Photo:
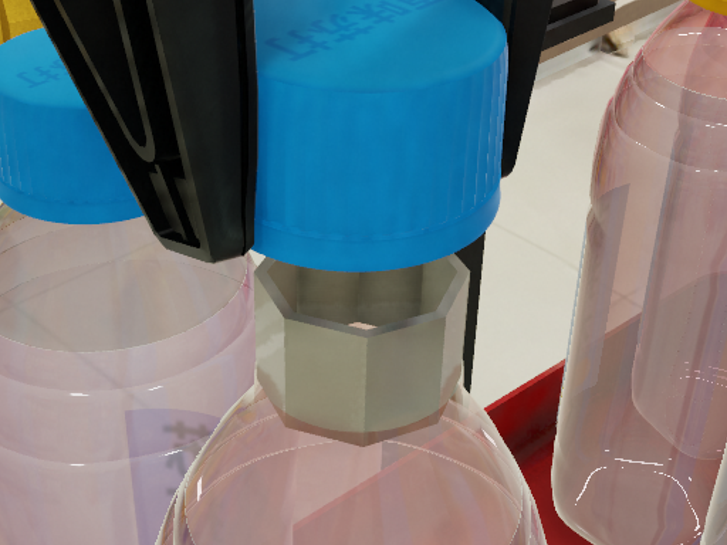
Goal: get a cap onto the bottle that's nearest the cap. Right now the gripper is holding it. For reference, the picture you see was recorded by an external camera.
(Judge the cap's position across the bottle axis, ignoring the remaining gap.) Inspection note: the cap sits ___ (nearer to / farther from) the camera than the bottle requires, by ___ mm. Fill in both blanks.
Nearer to, 7.6 mm
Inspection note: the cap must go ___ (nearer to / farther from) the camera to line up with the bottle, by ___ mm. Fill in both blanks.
Farther from, 7.6 mm
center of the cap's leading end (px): (354, 189)
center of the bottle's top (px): (363, 271)
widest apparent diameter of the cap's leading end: 296 px
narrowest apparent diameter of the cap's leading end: 150 px
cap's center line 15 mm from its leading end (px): (357, 61)
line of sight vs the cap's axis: 59°
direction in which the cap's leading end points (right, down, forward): [-0.09, 0.85, 0.52]
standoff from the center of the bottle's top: 1.60 cm
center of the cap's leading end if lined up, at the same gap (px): (366, 154)
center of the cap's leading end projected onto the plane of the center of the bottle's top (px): (351, 309)
